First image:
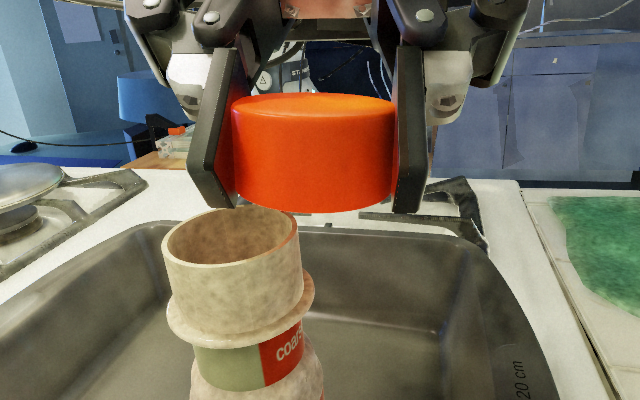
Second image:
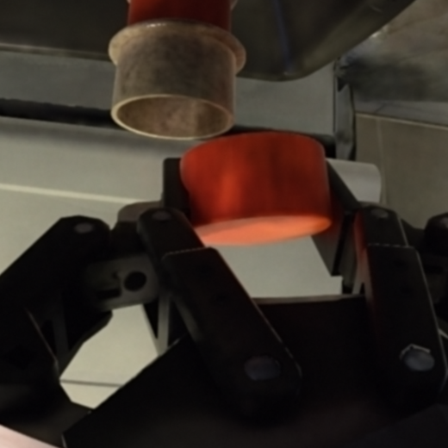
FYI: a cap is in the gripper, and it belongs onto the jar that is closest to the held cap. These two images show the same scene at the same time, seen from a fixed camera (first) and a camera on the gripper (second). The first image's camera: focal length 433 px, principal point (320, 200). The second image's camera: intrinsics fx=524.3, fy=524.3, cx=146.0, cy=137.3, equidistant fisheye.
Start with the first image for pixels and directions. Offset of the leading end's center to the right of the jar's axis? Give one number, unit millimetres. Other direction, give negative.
+25
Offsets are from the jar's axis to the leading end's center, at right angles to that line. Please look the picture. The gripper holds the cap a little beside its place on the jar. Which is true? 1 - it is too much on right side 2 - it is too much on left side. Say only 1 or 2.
1
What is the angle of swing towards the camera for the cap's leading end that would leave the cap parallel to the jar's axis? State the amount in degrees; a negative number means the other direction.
-1
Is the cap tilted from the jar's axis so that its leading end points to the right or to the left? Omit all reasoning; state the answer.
left
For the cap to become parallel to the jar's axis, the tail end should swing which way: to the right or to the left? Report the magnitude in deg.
left, 5°
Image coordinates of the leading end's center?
(313, 184)
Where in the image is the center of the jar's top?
(230, 230)
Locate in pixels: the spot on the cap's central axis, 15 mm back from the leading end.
(314, 130)
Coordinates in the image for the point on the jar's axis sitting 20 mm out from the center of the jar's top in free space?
(219, 164)
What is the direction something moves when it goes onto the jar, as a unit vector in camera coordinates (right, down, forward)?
[0.07, 0.92, 0.38]
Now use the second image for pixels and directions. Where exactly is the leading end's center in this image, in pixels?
(252, 158)
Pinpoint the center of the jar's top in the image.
(172, 119)
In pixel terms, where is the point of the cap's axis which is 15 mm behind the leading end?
(256, 207)
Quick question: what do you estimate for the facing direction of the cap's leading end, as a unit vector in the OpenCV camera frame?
[-0.01, -0.93, 0.36]
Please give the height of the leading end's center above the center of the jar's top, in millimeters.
12 mm
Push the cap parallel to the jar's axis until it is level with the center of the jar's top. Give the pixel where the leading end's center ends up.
(252, 120)
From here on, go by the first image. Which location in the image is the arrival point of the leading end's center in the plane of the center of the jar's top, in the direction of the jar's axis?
(316, 223)
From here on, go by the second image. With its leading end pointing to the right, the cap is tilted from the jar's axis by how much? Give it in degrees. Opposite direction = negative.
-5
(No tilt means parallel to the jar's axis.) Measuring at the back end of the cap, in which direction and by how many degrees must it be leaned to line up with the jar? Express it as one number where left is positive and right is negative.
+5°
